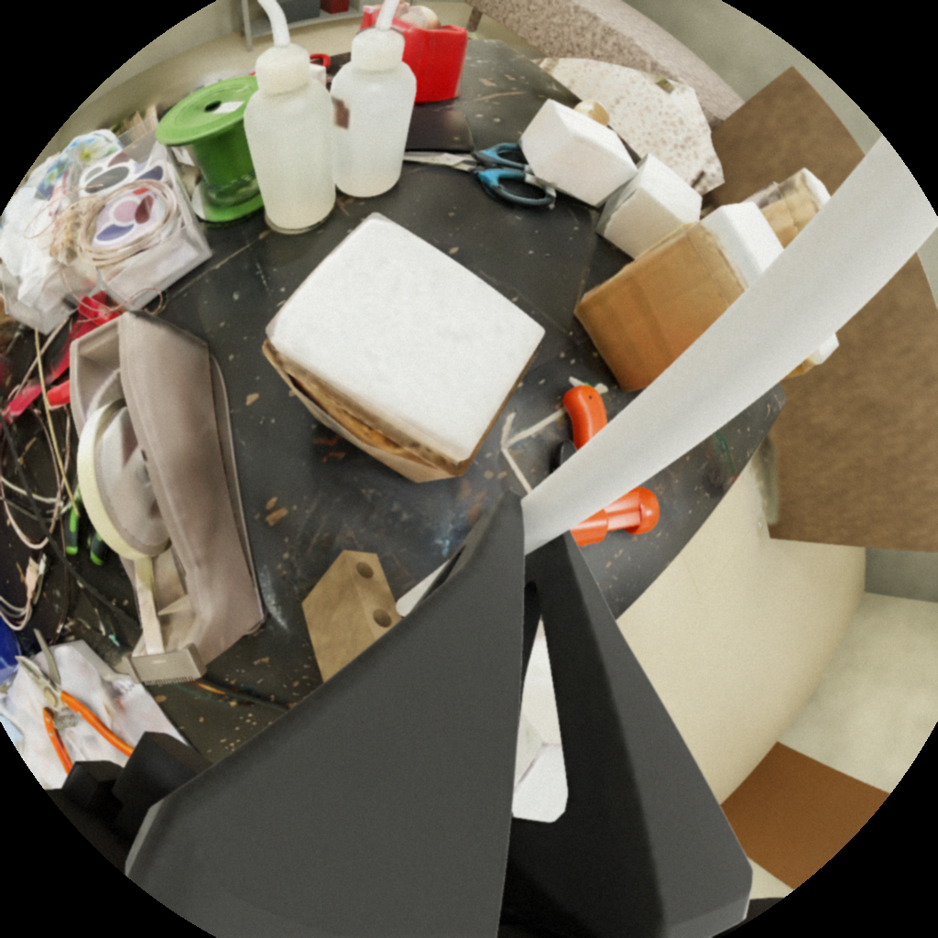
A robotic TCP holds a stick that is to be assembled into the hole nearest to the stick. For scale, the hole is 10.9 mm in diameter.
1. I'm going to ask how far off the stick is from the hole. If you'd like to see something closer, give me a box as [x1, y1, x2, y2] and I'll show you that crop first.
[330, 550, 460, 680]
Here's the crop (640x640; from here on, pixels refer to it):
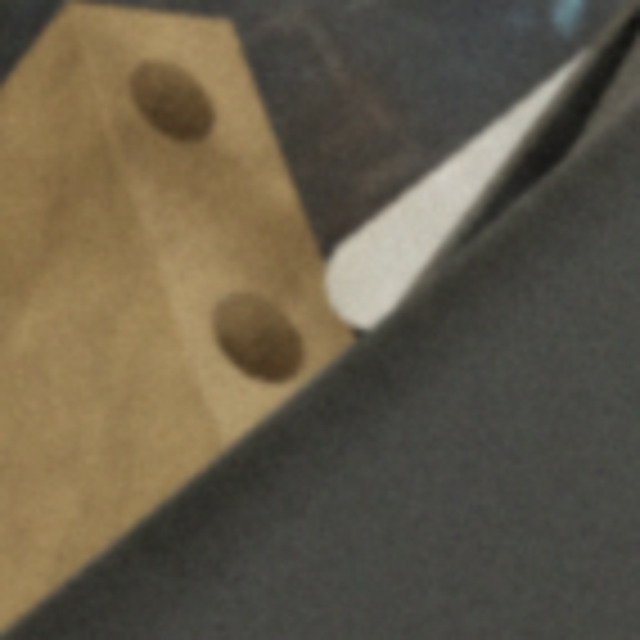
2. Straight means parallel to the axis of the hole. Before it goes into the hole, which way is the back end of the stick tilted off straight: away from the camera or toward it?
The back end is tilted 35° toward the camera.
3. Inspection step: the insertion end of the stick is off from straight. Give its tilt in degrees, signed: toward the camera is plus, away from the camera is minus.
-35°
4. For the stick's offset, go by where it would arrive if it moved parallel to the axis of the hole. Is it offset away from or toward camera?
Away
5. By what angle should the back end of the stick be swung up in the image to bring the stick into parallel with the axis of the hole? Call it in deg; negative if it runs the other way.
2
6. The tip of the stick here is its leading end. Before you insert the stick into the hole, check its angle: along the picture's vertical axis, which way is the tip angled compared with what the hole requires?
Up
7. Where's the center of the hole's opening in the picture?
(258, 337)
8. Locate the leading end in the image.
(373, 283)
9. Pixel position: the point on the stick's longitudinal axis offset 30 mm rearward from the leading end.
(444, 237)
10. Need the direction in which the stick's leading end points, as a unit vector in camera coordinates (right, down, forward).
[-0.37, 0.47, 0.80]
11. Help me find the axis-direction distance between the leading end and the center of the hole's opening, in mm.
10.4 mm
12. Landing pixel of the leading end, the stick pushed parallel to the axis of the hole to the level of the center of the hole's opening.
(319, 330)
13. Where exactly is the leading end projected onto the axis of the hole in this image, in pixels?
(311, 288)
